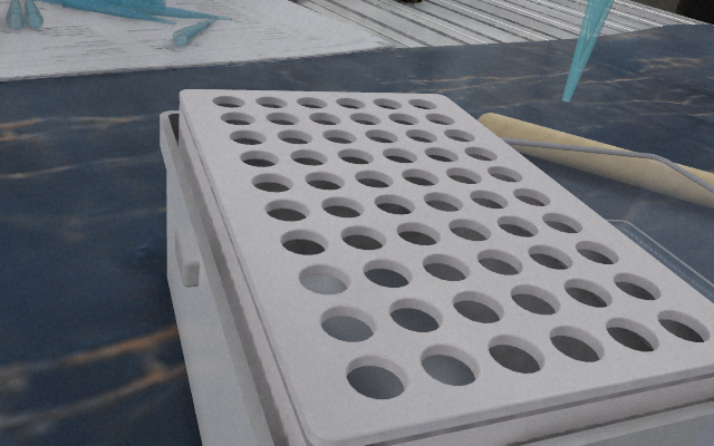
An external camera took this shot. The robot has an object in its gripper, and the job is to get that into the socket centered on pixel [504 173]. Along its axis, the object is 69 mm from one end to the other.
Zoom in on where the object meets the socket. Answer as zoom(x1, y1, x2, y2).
zoom(390, 0, 710, 320)
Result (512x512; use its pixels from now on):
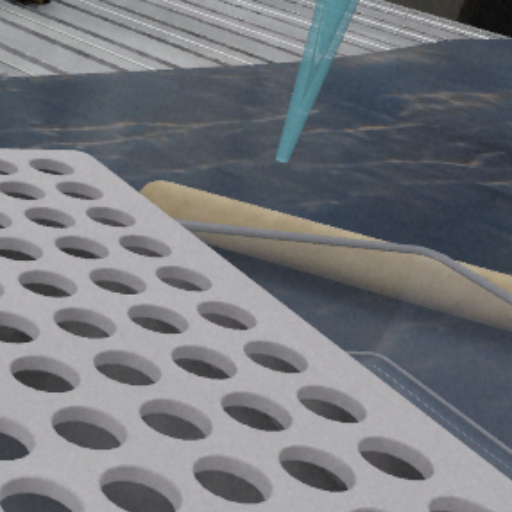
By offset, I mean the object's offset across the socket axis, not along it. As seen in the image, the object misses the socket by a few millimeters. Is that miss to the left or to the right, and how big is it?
To the right, 8 mm
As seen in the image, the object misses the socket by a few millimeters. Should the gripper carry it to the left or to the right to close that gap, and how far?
To the left, 8 mm
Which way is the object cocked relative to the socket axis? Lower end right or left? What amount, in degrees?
0.9 degrees left
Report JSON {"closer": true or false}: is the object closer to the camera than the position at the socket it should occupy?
{"closer": true}
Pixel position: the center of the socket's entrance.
(183, 277)
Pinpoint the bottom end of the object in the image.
(281, 160)
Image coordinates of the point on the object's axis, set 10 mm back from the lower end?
(308, 82)
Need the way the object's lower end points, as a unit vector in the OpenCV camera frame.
[-0.15, 0.84, 0.52]
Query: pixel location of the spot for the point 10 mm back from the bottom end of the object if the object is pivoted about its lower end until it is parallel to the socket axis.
(307, 81)
